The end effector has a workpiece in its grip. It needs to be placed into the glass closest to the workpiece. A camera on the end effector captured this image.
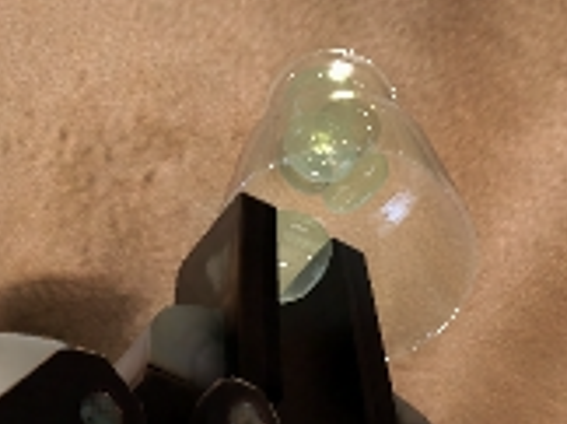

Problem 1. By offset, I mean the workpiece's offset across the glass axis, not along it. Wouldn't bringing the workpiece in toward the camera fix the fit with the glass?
No

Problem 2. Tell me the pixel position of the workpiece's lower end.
[279, 242]

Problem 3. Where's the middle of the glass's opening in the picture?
[344, 262]

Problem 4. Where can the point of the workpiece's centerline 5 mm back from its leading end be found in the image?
[279, 262]

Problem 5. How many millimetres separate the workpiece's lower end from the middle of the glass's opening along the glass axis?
4 mm

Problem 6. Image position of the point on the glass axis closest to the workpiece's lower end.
[345, 278]

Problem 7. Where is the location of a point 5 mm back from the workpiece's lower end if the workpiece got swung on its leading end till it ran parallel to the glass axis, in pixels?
[279, 261]

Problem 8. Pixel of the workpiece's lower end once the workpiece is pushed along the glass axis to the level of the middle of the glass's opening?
[280, 227]

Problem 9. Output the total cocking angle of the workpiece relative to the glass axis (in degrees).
3
